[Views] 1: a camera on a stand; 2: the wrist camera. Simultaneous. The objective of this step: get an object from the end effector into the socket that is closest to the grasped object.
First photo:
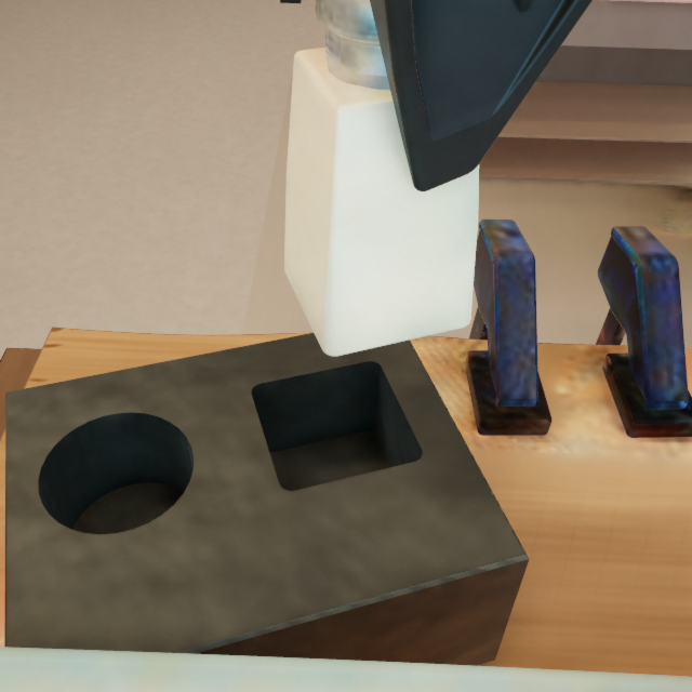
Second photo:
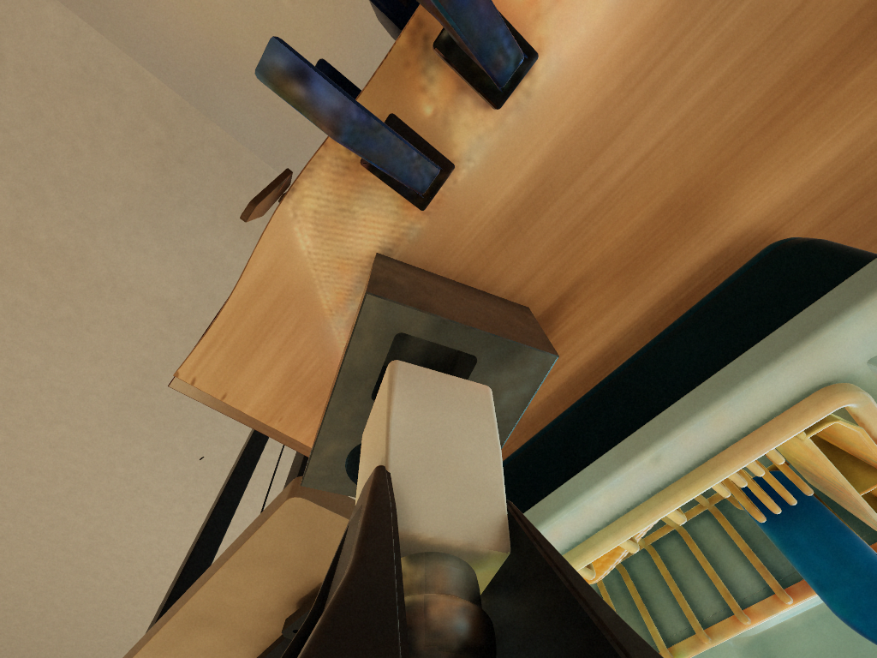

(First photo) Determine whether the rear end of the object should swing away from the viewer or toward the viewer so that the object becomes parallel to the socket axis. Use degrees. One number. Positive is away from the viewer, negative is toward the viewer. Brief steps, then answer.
Leading end at (374,296)
50 mm back along its center line: (382,95)
If it were straight, that would be at (385,98)
The difference has a component of 2.2 px away from the viewer
At about 2.31 px/mm, that's 2.2 / 2.31 = 1.0 mm
Its rear end leans asin(1.0 / 50) = 1° that way, so its leading end points toward the viewer
So: -1
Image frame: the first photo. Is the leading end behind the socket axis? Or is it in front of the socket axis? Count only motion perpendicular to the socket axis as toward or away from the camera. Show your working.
The first photo: leading end at (374,296), socket at (334,420)
The second photo: leading end at (425,412), socket at (423,379)
Let g be the gap along the axis, d the offset away from the first photo's camera, and s the offset to the right in the first photo
s ≈ 8.8 mm
In the first photo it looks 29.6 mm out along the axis: 0.66 g + 0.75 d - 0.02 s = 29.6
In the second photo it looks 11.5 mm out along the axis: 0.58 g - 0.55 d - 0.61 s = 11.5
Solving: g = 36.4 mm, d = 7.7 mm
So: Behind
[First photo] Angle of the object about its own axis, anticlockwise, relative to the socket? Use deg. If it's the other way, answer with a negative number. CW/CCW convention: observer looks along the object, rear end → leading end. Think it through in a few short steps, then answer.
Across its leading end, its midline runs from (302,311) to (442,282)
Matched to the socket, that would run from (301,310) to (443,283)
So it's rolled about 2° anticlockwise
So: +2
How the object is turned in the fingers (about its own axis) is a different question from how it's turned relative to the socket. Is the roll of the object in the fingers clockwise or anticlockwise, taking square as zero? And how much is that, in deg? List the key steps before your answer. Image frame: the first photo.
Across its leading end, its midline runs from (302,311) to (442,282)
Square in the fingers, that would run from (301,309) to (443,284)
So it's rolled about 2° anticlockwise
So: Anticlockwise, 2°
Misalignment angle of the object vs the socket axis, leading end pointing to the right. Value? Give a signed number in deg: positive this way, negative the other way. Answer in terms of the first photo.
+1
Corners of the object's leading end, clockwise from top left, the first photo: (281,268), (414,242), (474,327), (325,361)
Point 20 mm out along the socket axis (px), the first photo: (334,367)
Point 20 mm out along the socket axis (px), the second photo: (424,408)
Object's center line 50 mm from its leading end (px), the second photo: (427,555)
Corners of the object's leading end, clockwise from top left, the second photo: (390,356), (494,386), (455,461), (360,438)
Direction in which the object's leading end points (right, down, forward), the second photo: [-0.04, -0.46, 0.89]
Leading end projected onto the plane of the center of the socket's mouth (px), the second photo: (422,356)
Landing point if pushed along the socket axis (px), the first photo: (367,400)
